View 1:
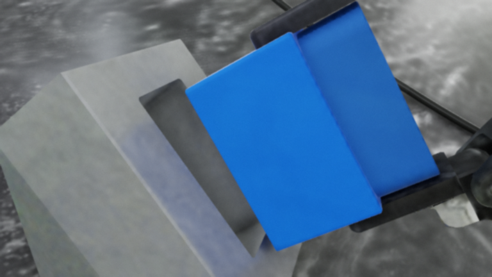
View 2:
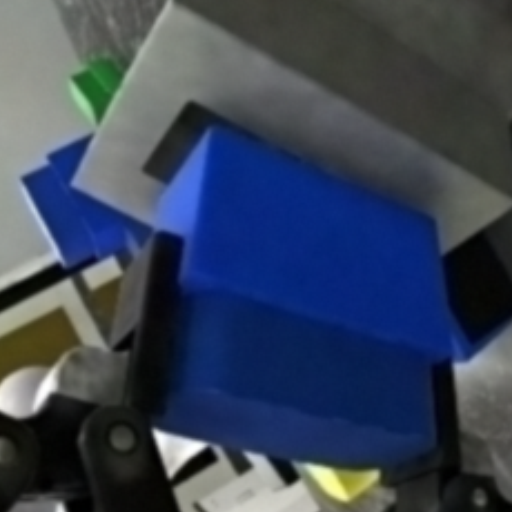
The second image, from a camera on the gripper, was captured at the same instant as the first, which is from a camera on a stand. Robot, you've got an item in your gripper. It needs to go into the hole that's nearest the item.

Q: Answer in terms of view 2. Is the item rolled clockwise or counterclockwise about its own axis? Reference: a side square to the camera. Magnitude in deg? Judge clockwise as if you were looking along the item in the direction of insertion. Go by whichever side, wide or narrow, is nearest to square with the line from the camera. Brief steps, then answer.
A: Across its leading end, its midline runs from (183,164) to (400,249)
Square to the camera, that would run from (173,207) to (426,212)
So it's rolled about 31° clockwise
Answer: 31° clockwise
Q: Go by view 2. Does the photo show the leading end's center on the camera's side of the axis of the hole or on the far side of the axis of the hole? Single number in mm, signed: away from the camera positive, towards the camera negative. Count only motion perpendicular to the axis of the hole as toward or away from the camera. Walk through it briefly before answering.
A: View 2: leading end at (299,210), hole at (272,194)
View 1: leading end at (242,158), hole at (214,162)
Let g be the gap along the axis, d the offset away from view 2's camera, and s the offset to the right in view 2
s ≈ 7.5 mm
In view 2 it looks 2.4 mm out along the axis: 0.77 g + 0.64 d - 0.02 s = 2.4
In view 1 it looks 9.6 mm out along the axis: 0.87 g - 0.41 d + 0.26 s = 9.6
Solving: g = 6.8 mm, d = -4.2 mm
Answer: -4.2
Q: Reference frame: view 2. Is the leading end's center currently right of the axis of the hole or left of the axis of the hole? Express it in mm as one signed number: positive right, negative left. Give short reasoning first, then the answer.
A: Leading end at (299,210), hole at (272,194)
Gap along the axis ≈ 6.8 mm
Pushed straight in, it lands at (303,190)
Its miss has a component of 29.4 px right
Scale that way ≈ 3.9 px/mm
Offset = 29.4 / 3.9 = 7.5 mm
Answer: 7.5
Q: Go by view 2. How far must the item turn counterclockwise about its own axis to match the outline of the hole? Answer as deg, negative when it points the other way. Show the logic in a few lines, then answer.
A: Across its leading end, its midline runs from (183,164) to (400,249)
Matched to the hole, that would run from (183,163) to (399,250)
So it's rolled about 1° counterclockwise
Answer: -1
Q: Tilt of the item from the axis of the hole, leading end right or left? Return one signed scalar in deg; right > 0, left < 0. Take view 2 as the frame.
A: -7
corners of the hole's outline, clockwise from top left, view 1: (137,98), (179,77), (275,213), (253,259)
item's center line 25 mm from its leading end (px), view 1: (304,129)
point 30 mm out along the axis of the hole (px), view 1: (282,119)
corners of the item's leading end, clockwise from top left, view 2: (212,122), (438,218), (366,276), (158,200)
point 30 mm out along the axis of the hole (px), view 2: (250,292)
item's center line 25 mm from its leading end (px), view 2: (297,297)
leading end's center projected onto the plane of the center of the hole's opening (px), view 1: (228,166)
